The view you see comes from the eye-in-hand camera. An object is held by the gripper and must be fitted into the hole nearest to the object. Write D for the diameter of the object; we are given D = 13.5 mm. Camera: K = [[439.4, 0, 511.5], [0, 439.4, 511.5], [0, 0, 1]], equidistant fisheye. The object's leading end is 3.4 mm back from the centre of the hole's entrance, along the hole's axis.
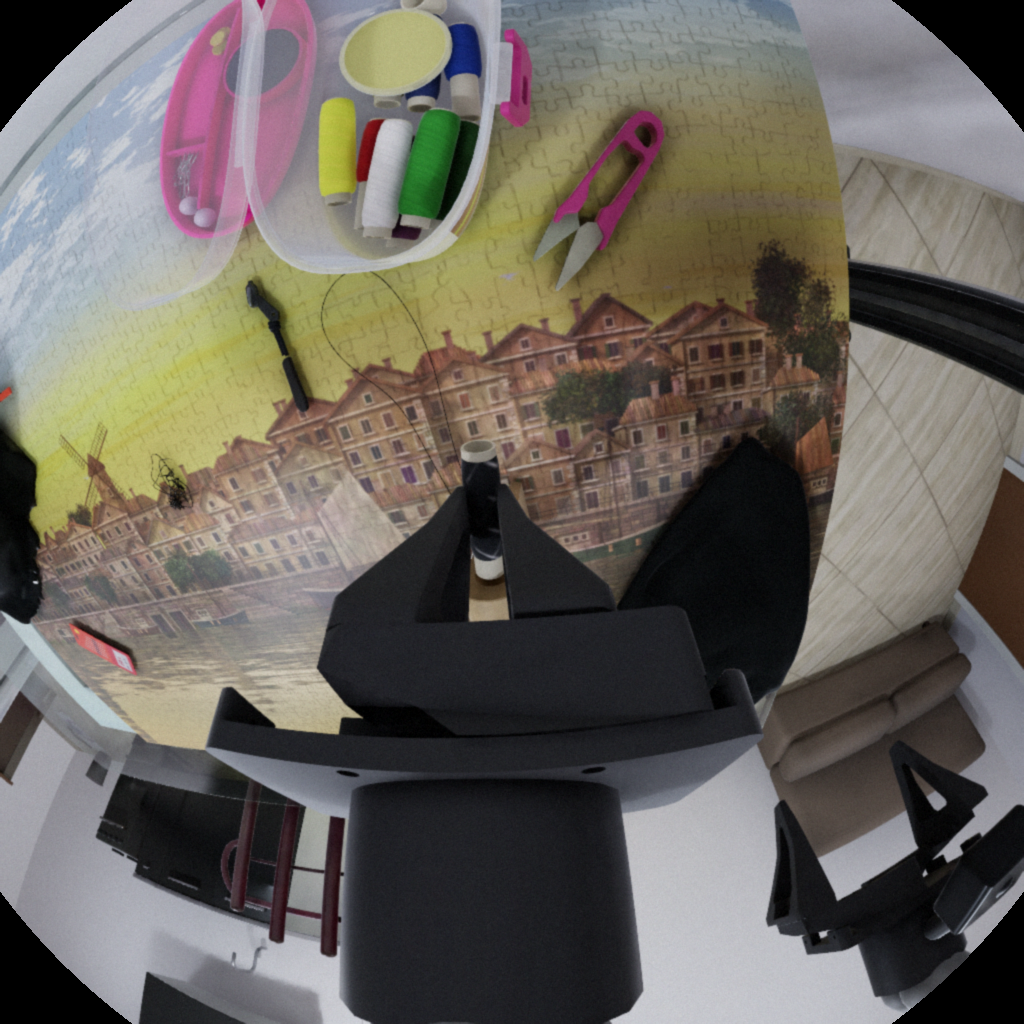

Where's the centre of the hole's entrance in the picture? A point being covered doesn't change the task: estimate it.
(494, 572)
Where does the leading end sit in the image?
(490, 569)
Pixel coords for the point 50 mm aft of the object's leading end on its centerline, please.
(478, 452)
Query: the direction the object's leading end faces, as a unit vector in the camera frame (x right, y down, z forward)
[0.05, 0.85, 0.53]
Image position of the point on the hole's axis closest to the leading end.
(492, 566)
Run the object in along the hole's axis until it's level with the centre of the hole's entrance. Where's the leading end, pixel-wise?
(492, 576)
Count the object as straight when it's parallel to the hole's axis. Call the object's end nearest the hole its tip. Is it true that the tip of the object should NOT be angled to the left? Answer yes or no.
yes
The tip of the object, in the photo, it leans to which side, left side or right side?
left
